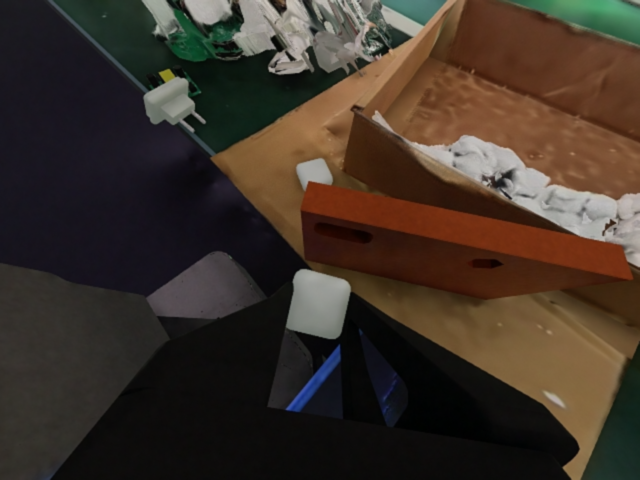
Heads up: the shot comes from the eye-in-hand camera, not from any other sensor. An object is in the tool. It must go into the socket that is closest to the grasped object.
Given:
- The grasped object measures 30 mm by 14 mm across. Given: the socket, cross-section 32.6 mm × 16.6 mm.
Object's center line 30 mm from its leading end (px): [309, 333]
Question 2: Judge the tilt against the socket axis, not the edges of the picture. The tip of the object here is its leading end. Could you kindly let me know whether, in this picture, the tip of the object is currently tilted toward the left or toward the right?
The tip is tilted toward the right.
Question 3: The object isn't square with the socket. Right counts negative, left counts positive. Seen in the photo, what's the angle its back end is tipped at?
3°
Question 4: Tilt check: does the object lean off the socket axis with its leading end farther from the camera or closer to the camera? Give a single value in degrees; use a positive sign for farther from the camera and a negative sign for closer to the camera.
-11
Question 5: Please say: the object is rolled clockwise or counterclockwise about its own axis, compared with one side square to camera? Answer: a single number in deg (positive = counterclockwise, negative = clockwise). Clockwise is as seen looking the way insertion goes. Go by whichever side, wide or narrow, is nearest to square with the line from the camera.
-10
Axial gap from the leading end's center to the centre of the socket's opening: 24 mm
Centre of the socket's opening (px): [342, 233]
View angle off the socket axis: 65 degrees
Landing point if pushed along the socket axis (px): [333, 234]
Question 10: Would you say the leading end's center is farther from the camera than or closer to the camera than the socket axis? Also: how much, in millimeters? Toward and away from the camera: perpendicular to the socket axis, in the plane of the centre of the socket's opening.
Farther, 3 mm
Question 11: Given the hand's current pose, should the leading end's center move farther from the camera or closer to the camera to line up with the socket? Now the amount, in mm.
Closer, 3 mm
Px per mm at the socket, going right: 1.8
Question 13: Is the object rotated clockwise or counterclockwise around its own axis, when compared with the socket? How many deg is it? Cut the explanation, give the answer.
Clockwise, 9 degrees
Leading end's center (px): [324, 274]
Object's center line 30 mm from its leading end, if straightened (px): [311, 335]
